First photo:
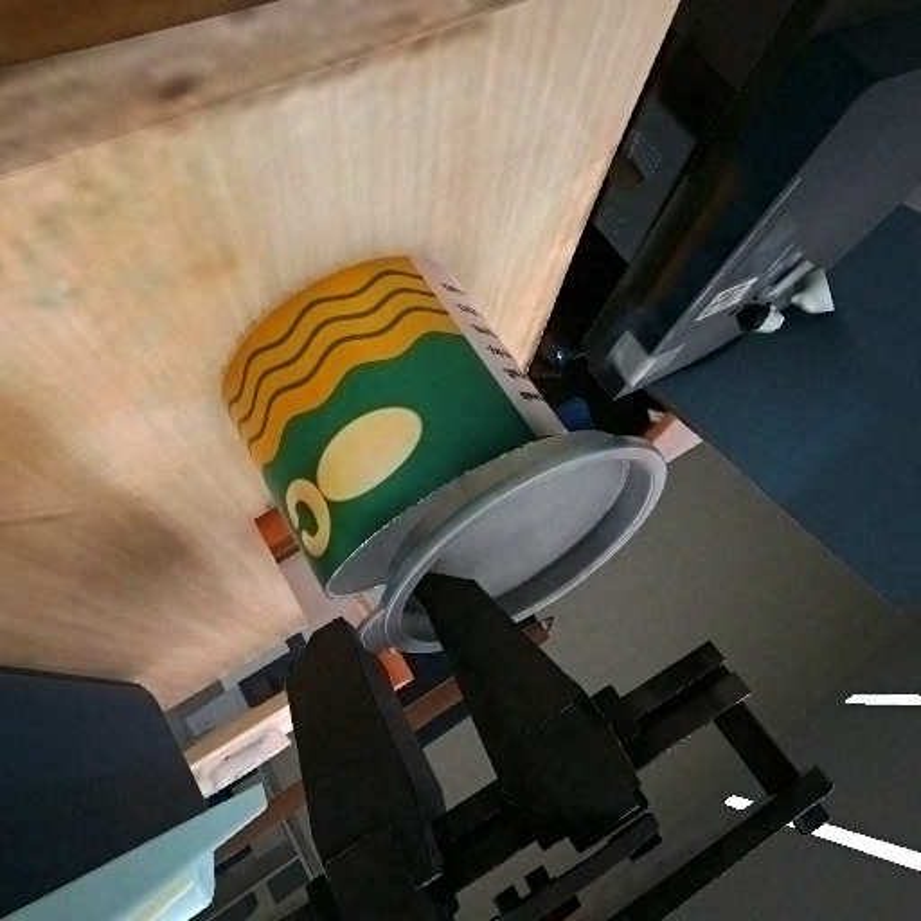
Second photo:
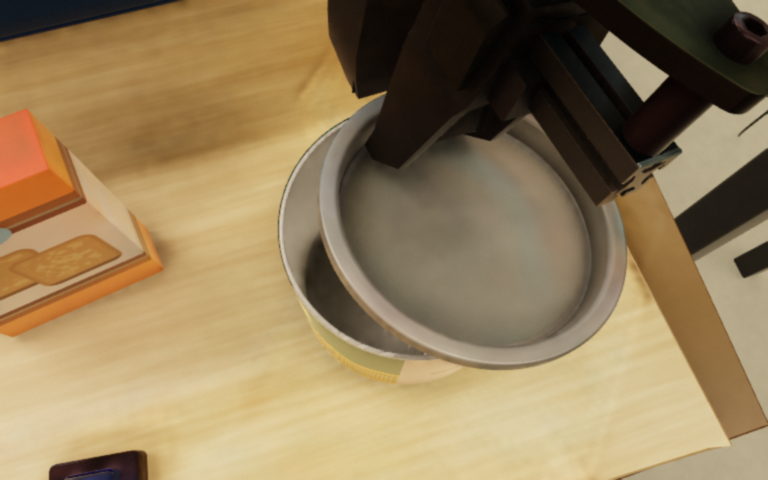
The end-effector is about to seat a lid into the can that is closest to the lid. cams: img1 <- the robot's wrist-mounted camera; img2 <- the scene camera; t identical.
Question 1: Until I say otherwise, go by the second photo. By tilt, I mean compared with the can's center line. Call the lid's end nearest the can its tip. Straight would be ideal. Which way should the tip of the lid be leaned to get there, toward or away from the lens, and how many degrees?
Away from the lens, 12°

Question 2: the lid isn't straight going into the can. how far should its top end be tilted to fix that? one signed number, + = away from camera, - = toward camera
-12°

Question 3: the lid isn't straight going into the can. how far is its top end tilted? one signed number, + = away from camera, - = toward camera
+12°

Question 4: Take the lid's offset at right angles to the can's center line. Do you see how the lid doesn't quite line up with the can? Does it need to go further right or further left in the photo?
It needs to go further left.

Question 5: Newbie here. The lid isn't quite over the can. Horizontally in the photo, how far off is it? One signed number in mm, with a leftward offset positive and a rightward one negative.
-11.1 mm

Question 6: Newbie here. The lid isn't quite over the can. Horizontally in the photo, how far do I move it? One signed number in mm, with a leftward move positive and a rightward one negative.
+11.1 mm

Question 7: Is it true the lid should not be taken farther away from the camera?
No

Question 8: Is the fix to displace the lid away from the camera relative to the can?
Yes

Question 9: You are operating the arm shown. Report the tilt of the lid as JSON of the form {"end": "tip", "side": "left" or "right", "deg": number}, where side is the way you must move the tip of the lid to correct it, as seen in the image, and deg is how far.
{"end": "tip", "side": "right", "deg": 9}

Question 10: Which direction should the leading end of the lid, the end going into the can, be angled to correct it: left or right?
right

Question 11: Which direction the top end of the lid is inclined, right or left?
It is inclined to the right.
